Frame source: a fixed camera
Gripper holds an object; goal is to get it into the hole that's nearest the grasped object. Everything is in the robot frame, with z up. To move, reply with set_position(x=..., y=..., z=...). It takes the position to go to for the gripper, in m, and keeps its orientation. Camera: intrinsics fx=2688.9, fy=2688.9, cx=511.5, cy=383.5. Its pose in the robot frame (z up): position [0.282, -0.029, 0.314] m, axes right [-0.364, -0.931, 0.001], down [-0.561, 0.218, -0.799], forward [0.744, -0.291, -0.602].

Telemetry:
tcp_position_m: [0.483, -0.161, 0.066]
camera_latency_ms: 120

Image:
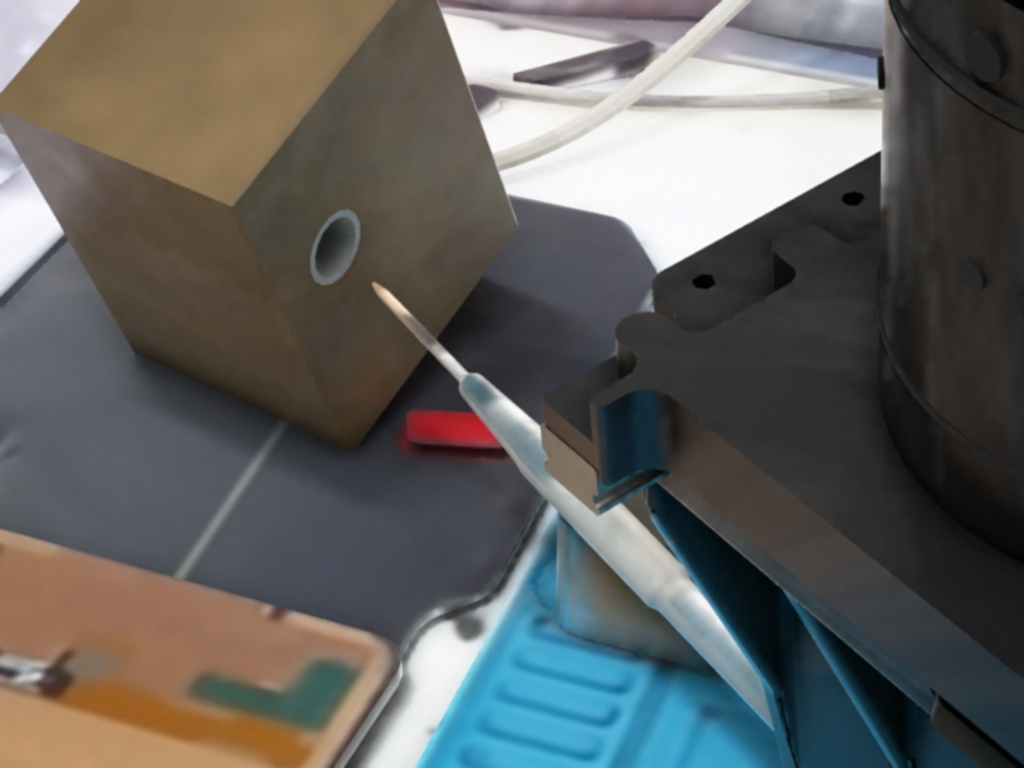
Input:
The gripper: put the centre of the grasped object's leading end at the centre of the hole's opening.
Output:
set_position(x=0.484, y=-0.156, z=0.073)
